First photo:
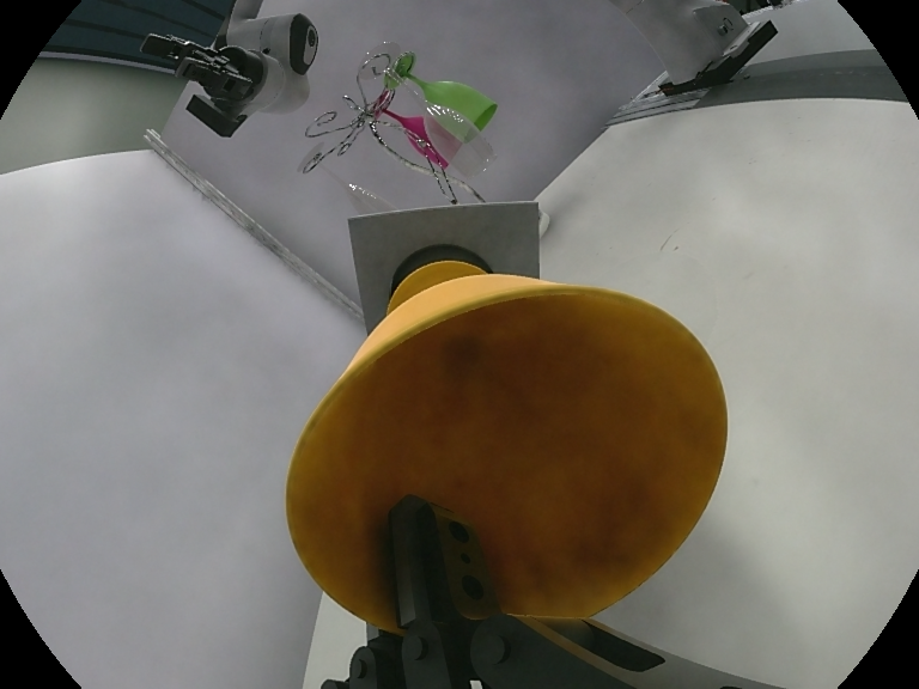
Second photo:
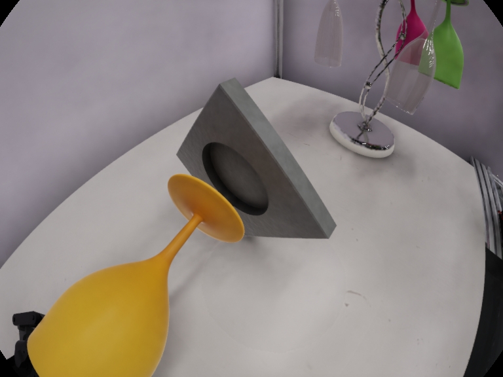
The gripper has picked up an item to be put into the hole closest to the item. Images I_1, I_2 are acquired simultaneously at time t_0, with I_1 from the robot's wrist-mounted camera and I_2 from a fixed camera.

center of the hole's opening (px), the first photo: x=443, y=298
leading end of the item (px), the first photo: x=449, y=324
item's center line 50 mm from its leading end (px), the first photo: x=458, y=346
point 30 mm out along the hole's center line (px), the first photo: x=443, y=315
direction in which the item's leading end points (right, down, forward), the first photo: [-0.12, -0.27, 0.96]
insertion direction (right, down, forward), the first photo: [-0.02, -0.45, 0.89]
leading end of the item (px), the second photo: x=204, y=210
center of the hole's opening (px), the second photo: x=232, y=181
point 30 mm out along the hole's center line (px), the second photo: x=206, y=203
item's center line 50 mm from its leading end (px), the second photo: x=165, y=258
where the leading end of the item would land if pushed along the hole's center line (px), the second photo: x=232, y=185
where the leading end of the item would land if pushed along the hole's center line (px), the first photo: x=449, y=304
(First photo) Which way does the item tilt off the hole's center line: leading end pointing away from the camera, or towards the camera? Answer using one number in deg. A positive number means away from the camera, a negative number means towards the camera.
+11
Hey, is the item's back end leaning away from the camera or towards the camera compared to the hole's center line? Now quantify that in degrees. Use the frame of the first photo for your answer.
towards, 11°
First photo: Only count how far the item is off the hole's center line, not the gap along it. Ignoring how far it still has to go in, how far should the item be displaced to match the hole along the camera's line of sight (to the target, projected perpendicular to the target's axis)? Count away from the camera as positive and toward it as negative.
-4.1 mm
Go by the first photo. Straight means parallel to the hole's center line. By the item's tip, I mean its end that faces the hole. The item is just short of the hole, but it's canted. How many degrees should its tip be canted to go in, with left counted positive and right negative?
-5°
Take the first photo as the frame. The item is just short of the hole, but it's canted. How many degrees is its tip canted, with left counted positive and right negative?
+5°
